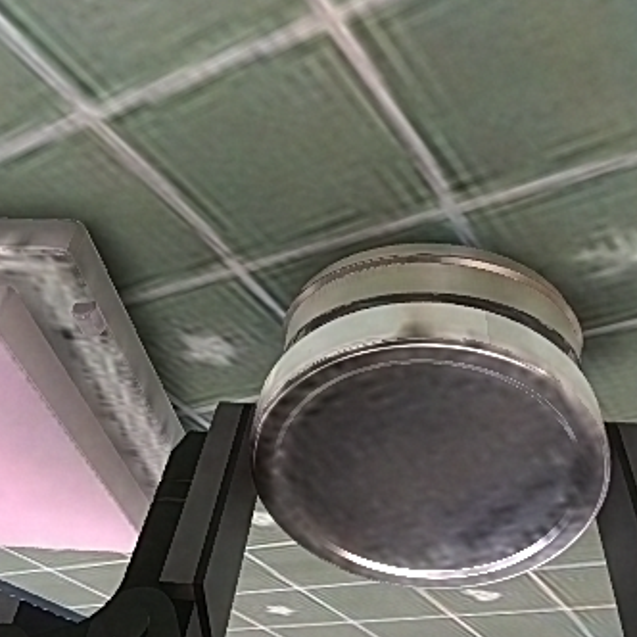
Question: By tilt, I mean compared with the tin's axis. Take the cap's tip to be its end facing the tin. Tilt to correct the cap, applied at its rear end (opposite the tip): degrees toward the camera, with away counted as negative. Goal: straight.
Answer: -16°
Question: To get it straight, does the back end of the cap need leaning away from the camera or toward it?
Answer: Away from the camera
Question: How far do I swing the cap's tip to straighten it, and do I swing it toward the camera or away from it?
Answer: 16°, toward the camera
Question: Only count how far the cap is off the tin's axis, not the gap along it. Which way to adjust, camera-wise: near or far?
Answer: Far.
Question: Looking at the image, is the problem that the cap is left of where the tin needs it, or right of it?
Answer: It's left of it.
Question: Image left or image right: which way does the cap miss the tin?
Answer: Image left
